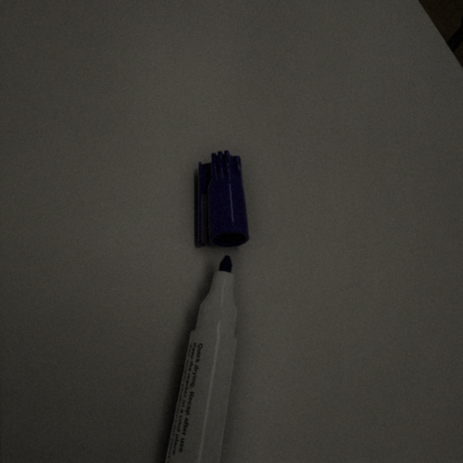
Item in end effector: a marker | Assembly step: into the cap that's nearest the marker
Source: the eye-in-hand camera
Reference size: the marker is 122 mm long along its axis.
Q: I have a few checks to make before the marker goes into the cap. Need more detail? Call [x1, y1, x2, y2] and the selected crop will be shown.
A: [160, 200, 300, 340]
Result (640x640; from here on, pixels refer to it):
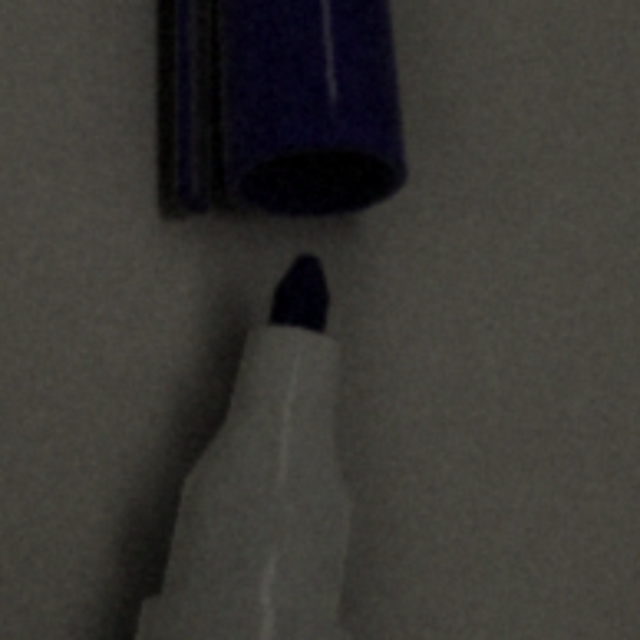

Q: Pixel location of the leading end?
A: [309, 254]

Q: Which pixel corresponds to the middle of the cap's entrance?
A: [317, 183]

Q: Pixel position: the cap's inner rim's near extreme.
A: [315, 150]

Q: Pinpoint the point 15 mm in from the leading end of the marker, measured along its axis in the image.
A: [278, 436]

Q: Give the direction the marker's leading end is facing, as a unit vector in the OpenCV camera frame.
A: [0.15, -0.88, 0.45]

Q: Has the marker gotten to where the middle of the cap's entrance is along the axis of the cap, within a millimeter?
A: no

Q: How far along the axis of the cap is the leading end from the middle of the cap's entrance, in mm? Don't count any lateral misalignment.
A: 8.6 mm

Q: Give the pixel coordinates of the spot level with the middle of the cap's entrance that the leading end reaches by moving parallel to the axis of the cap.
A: [302, 156]

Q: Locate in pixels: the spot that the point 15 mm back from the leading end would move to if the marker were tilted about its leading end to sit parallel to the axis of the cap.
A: [321, 439]

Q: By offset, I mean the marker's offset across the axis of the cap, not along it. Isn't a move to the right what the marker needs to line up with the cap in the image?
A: Yes

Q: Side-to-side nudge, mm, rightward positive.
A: 1.1 mm

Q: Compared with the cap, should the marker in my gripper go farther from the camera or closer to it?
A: It should go farther from the camera.

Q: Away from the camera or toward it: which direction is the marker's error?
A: Toward the camera.

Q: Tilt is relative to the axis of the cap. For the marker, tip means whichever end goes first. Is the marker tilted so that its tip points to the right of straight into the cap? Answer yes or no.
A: yes

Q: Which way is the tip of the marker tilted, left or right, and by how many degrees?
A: Right, 12 degrees
